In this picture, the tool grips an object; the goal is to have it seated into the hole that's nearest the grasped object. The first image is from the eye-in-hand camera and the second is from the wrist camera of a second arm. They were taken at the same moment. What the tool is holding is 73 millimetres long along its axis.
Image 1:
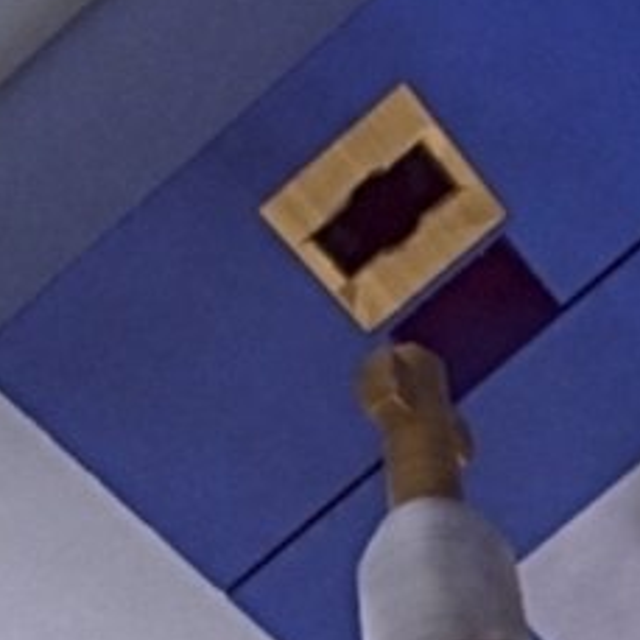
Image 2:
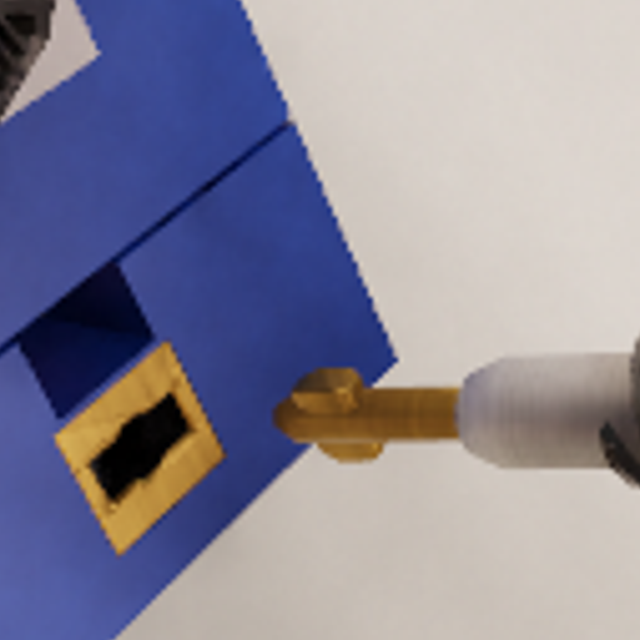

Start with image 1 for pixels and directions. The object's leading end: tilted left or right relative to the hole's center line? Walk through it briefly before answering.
Leading end at (407, 356)
30 mm back along its center line: (438, 582)
If it were straight, that would be at (534, 527)
The difference has a component of 89.7 px left
At about 12.73 px/mm, that's 89.7 / 12.73 = 7.0 mm
Its tail end leans asin(7.0 / 30) = 13° that way, so its leading end points right
So: Right
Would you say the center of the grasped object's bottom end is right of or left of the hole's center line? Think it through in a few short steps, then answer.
Leading end at (407, 356), hole at (386, 212)
Gap along the axis ≈ 18.0 mm
Pushed straight in, it lands at (347, 276)
Its miss has a component of 38.1 px left
Scale that way ≈ 10.15 px/mm
Offset = 38.1 / 10.15 = 3.8 mm
So: Left
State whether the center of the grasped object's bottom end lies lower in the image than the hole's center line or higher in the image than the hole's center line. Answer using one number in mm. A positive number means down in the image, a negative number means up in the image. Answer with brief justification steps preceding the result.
Leading end at (407, 356), hole at (386, 212)
Gap along the axis ≈ 18.0 mm
Pushed straight in, it lands at (347, 276)
Its miss has a component of 58.8 px down in the image
Scale that way ≈ 9.88 px/mm
Offset = 58.8 / 9.88 = 6.0 mm
So: 6.0
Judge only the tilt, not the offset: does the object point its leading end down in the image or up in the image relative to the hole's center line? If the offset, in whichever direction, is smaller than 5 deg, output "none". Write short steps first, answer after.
Leading end at (407, 356)
30 mm back along its center line: (438, 582)
If it were straight, that would be at (534, 527)
The difference has a component of 48.3 px down in the image
At about 11.31 px/mm, that's 48.3 / 11.31 = 4.3 mm
Its tail end leans asin(4.3 / 30) = 8° that way, so its leading end points up in the image
So: Up
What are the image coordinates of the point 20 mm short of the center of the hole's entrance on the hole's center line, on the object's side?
(457, 297)
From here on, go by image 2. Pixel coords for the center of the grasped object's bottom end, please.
(278, 416)
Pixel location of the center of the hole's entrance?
(143, 446)
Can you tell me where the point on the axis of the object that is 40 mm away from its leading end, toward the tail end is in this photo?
(600, 410)
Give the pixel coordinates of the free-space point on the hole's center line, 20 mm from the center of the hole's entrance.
(259, 474)
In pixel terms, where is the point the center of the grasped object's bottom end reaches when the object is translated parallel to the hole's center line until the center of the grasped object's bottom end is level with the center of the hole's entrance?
(175, 394)
